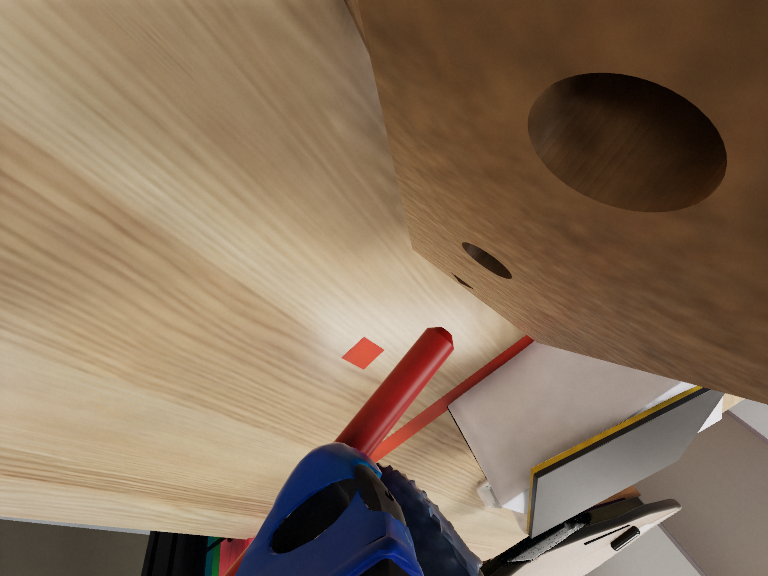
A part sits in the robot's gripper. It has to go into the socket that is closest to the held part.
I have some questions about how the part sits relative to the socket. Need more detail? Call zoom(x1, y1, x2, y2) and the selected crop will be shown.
zoom(270, 190, 540, 460)
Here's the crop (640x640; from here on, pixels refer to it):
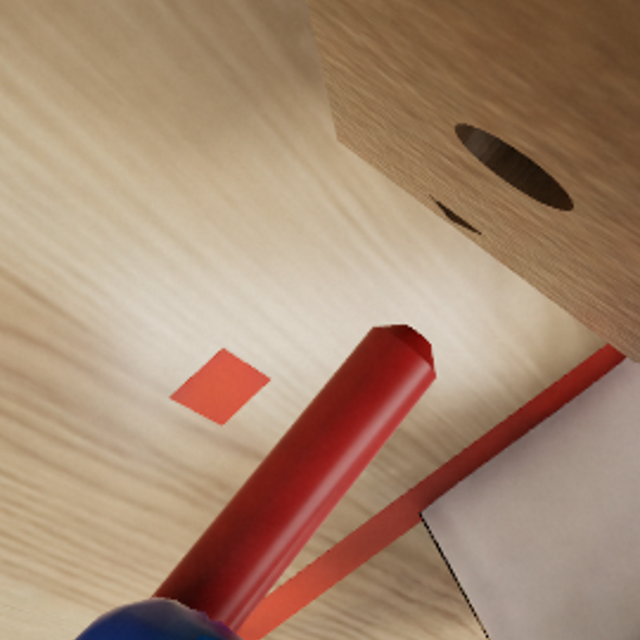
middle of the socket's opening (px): (512, 167)
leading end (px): (416, 336)
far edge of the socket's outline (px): (504, 180)
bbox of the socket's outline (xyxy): [454, 123, 573, 211]
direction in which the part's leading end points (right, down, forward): [0.65, -0.73, 0.21]
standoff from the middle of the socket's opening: 17.9 mm
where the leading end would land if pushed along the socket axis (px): (527, 195)
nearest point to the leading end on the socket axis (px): (393, 318)
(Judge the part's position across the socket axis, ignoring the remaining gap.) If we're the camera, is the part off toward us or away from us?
away from us
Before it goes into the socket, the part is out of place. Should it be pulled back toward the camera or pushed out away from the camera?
Pulled back
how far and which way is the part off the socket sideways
2.7 mm right
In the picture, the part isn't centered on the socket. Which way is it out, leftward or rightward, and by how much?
Rightward, 2.7 mm
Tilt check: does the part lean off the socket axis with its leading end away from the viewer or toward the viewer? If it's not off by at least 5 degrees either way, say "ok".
away
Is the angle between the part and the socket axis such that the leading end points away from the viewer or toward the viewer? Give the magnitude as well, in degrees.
14 degrees away
